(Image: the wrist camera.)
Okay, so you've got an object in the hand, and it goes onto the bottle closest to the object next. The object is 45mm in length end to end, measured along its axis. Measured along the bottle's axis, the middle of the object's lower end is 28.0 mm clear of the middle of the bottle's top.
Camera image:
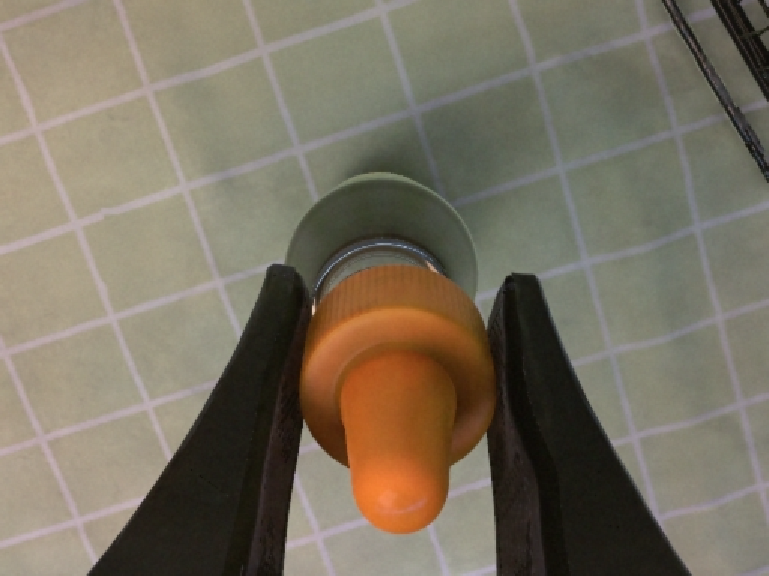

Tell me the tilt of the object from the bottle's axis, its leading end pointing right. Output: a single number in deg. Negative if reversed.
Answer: 1
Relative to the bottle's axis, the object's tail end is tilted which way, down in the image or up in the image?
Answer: down
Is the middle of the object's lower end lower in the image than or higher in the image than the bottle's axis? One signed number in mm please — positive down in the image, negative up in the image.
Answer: -0.1
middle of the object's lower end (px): (396, 348)
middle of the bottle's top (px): (382, 314)
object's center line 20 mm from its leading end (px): (398, 405)
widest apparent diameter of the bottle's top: 122 px
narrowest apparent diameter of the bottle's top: 118 px
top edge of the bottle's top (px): (382, 254)
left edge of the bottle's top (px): (321, 315)
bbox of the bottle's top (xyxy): [322, 254, 443, 373]
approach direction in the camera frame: [-0.01, -0.17, 0.98]
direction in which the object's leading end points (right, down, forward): [0.00, -0.34, 0.94]
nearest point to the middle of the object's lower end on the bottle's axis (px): (384, 348)
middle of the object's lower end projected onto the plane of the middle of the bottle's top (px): (392, 314)
